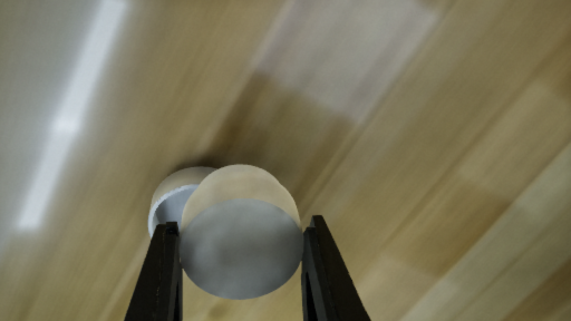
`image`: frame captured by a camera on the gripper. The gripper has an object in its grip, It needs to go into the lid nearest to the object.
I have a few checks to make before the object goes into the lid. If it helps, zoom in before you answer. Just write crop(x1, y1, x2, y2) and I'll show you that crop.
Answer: crop(100, 31, 390, 321)
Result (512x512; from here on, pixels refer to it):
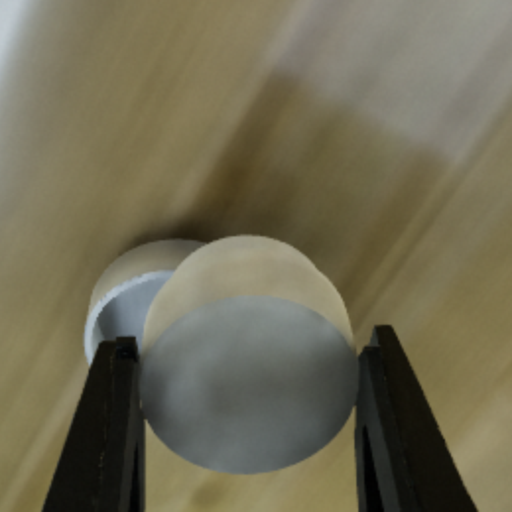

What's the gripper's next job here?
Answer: Swing the object's tail end 6° to the far side, pivoting on its leading end. Move the object 12.5 mm left and 12.0 mm to the far side. Then slide it straight in.

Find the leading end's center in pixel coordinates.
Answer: (246, 309)

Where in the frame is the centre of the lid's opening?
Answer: (176, 345)

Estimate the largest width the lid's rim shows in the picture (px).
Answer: 169

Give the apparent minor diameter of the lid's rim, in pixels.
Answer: 129

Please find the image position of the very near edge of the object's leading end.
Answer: (247, 235)

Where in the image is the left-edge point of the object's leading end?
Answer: (163, 309)

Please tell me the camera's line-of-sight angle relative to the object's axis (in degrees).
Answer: 31

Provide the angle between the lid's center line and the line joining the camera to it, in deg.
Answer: 39

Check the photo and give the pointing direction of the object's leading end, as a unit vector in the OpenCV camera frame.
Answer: [-0.11, -0.43, 0.89]

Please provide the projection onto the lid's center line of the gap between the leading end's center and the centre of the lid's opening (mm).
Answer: 5.0

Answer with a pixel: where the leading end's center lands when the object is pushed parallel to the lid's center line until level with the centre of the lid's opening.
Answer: (245, 292)

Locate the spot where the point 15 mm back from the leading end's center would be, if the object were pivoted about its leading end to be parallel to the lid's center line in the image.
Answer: (249, 365)
